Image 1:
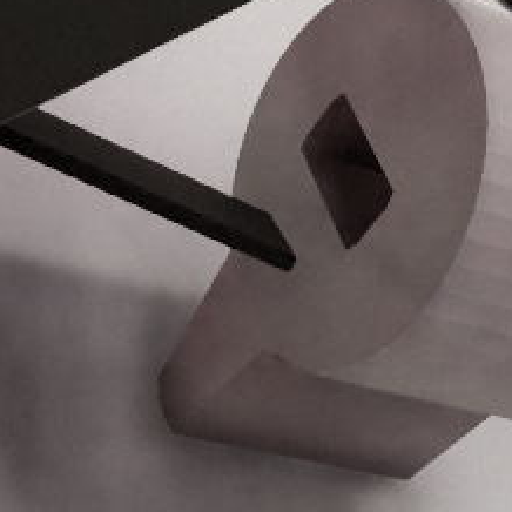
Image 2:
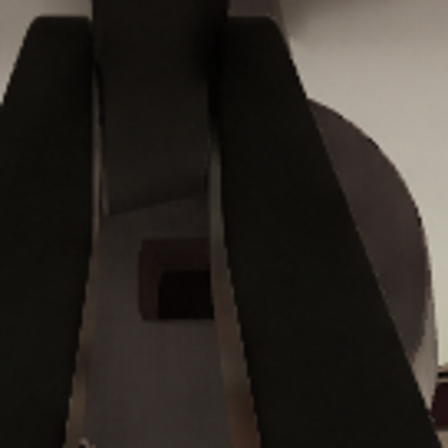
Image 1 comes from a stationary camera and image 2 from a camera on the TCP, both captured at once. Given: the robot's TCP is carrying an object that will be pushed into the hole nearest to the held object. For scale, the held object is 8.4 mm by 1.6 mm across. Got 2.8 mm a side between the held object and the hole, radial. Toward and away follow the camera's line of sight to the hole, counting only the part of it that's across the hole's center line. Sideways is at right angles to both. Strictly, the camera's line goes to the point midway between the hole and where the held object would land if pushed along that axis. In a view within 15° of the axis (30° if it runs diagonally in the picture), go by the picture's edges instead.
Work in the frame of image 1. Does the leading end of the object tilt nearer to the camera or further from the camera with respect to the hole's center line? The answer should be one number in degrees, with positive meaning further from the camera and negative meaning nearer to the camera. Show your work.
If it were straight, the object would be seen about 56° from end-on
It's seen about 62° from end-on
Its back end leans 62 - 56 = 6° further from the camera, so its leading end points nearer to the camera
Answer: -6
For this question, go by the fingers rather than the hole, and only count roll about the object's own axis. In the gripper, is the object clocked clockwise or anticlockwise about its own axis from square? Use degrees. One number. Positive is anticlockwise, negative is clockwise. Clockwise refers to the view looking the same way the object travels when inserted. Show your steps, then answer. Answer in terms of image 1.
Across its leading end, its midline runs from (276, 251) to (285, 235)
Square in the fingers, that would run from (275, 249) to (286, 237)
So it's rolled about 13° anticlockwise
Answer: 13
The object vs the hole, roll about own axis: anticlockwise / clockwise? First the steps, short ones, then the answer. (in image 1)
Across its leading end, its midline runs from (276, 251) to (285, 235)
Matched to the hole, that would run from (275, 249) to (286, 237)
So it's rolled about 15° anticlockwise
Answer: Anticlockwise
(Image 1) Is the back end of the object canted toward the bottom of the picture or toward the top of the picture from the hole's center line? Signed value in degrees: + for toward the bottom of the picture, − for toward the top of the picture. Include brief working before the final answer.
Leading end at (280, 243)
20 mm back along its center line: (78, 152)
If it were straight, that would be at (77, 188)
The difference has a component of 34.1 px toward the top of the picture
At about 12.47 px/mm, that's 34.1 / 12.47 = 2.7 mm
Its back end leans asin(2.7 / 20) = 8° that way, so its leading end points toward the bottom of the picture
Answer: -8
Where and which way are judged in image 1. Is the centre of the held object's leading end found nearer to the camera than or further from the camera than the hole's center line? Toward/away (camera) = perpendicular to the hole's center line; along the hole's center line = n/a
Nearer
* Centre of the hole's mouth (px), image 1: (344, 169)
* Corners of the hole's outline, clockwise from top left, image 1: (342, 88), (395, 196), (347, 254), (299, 145)
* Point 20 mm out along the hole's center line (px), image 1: (151, 110)
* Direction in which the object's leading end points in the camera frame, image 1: [0.86, 0.41, 0.30]
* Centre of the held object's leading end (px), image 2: (152, 197)
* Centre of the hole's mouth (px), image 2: (219, 277)
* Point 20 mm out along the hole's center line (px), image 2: (186, 210)
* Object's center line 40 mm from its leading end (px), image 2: (160, 44)
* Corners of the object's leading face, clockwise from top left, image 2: (100, 200), (198, 176), (203, 194), (105, 218)
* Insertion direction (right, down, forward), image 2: [0.10, 0.34, 0.93]
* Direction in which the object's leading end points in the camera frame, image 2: [-0.07, 0.30, 0.95]
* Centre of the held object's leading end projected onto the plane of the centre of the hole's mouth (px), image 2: (161, 213)
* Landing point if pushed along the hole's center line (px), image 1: (326, 255)
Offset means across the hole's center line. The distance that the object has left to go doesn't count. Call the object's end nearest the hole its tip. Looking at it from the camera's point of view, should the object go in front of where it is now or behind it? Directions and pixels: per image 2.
front
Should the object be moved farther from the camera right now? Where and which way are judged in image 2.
No
